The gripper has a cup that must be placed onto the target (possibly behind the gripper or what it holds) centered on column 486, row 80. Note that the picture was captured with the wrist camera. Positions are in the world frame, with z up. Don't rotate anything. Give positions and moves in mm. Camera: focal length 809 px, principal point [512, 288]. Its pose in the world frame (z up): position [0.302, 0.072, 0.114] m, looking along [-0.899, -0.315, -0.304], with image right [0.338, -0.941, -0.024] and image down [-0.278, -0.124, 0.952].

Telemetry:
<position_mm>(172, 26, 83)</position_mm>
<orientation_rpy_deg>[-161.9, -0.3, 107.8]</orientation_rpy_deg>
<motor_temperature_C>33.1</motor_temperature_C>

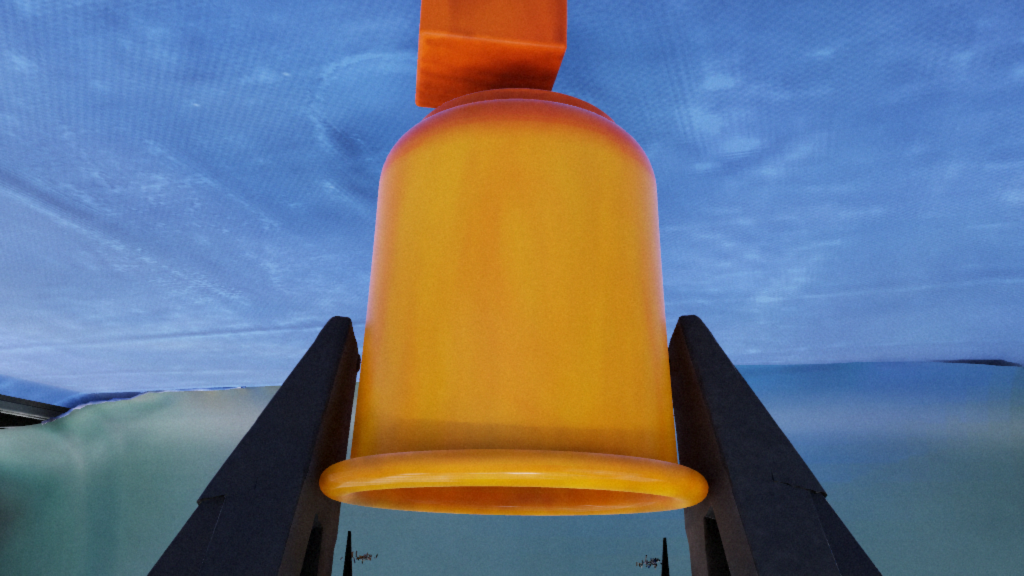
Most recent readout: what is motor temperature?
33.1 C
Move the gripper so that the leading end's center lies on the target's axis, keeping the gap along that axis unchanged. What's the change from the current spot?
(2, 7, 0)
